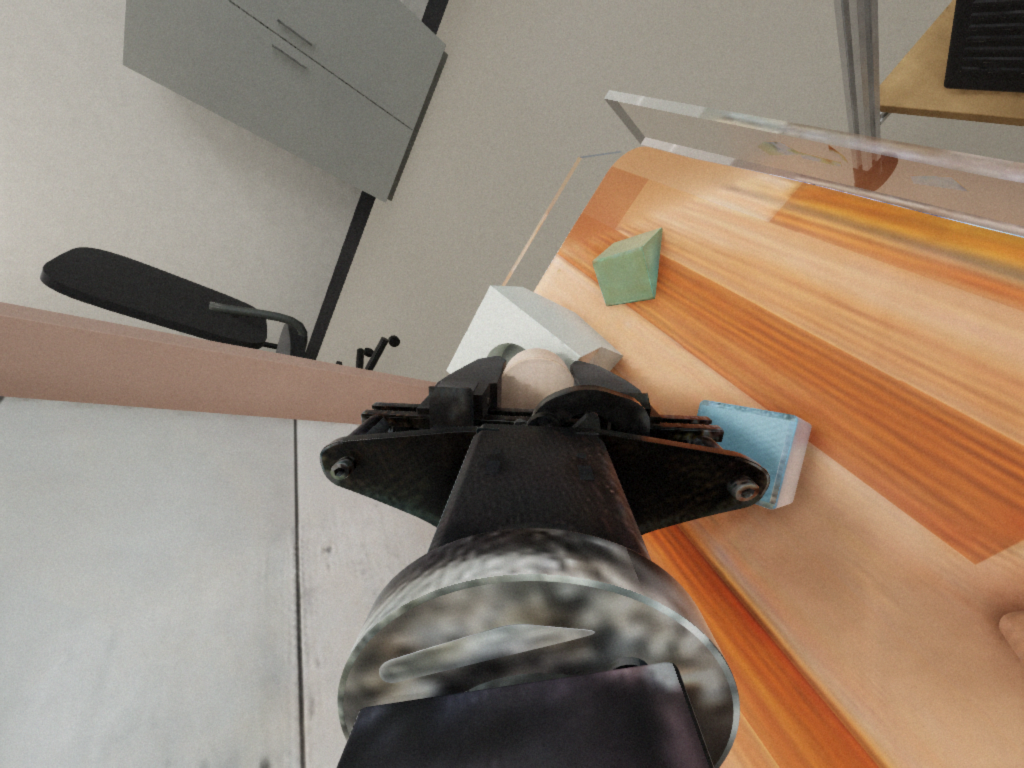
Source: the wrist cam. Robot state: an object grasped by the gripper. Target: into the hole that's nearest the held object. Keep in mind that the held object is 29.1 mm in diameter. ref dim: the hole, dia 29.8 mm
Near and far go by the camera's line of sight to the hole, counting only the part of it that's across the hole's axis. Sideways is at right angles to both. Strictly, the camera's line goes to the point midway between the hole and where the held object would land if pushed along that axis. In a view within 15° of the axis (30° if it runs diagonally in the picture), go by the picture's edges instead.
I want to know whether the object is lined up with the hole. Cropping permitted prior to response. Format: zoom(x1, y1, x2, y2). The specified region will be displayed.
zoom(430, 250, 670, 490)
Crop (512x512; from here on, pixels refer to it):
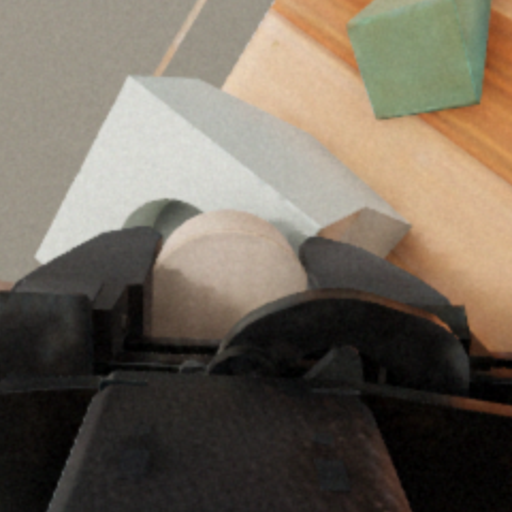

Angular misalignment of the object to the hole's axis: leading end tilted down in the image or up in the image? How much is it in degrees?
Up, 9°

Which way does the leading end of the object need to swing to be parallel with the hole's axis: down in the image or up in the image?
Down

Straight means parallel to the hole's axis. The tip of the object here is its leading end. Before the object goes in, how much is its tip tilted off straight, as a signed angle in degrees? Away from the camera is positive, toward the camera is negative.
+24°

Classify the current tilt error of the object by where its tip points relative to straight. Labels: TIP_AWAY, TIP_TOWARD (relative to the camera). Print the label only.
TIP_AWAY

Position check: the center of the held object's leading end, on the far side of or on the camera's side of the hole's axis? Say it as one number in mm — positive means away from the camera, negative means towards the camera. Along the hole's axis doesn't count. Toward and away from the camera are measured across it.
-16.0

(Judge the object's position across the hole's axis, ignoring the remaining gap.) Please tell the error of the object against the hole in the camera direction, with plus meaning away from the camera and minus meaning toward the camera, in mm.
-16.0 mm

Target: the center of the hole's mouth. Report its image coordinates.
x=170, y=265

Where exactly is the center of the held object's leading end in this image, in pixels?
x=226, y=281

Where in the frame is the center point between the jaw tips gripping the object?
x=226, y=288

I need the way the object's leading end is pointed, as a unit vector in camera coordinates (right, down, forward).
[0.06, -0.21, 0.98]

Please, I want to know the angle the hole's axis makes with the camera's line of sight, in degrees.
32°

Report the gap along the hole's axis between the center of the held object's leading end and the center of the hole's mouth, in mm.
9.1 mm

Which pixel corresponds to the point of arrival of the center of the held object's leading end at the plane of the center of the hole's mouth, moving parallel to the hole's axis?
x=244, y=271
